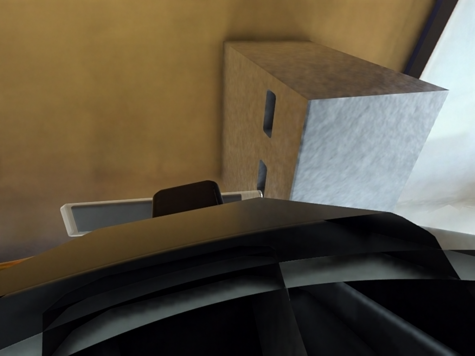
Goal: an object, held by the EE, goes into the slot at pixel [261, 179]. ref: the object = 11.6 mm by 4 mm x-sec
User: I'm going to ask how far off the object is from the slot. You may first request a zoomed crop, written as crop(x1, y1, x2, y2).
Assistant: crop(180, 140, 350, 310)
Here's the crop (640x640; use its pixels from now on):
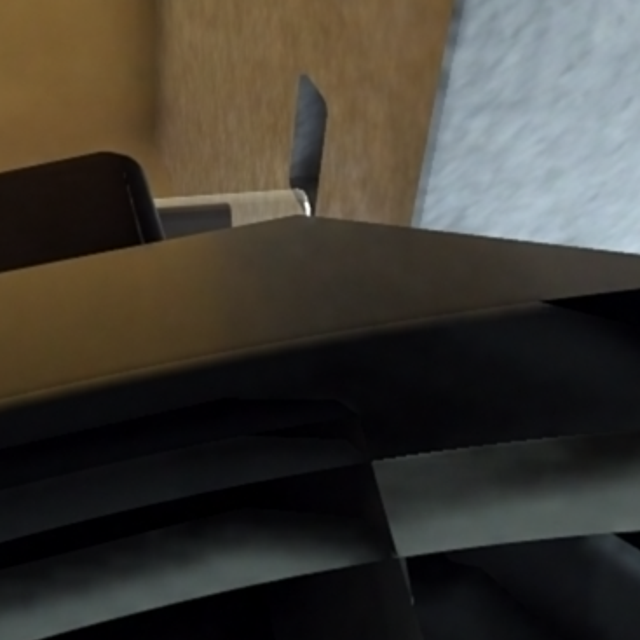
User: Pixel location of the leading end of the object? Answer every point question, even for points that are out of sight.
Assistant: (309, 251)
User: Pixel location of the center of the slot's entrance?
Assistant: (307, 147)
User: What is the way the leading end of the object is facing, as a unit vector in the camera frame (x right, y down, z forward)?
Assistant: [1.00, -0.07, -0.01]
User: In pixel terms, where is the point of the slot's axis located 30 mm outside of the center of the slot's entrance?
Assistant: (7, 192)
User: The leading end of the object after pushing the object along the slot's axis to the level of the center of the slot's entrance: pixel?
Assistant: (349, 244)
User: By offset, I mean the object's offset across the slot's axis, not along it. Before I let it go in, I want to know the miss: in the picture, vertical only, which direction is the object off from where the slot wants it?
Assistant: Down
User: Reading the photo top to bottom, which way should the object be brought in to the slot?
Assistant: Toward the top
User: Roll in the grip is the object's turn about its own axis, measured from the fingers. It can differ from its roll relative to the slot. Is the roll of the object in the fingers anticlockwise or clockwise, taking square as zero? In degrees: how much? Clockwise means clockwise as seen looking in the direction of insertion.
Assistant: 14 degrees anticlockwise
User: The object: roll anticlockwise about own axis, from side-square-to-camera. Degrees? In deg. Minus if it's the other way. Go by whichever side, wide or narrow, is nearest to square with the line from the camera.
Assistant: -26
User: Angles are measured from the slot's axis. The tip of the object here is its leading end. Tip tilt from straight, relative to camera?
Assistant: 16° toward the camera.
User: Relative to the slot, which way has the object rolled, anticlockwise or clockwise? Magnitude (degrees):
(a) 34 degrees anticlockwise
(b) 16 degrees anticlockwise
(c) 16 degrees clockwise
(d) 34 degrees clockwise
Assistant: b
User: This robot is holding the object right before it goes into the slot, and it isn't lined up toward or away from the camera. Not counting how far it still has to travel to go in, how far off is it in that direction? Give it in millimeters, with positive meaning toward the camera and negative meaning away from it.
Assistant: +7 mm
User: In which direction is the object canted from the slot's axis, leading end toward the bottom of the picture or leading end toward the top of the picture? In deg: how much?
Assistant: 5 degrees down
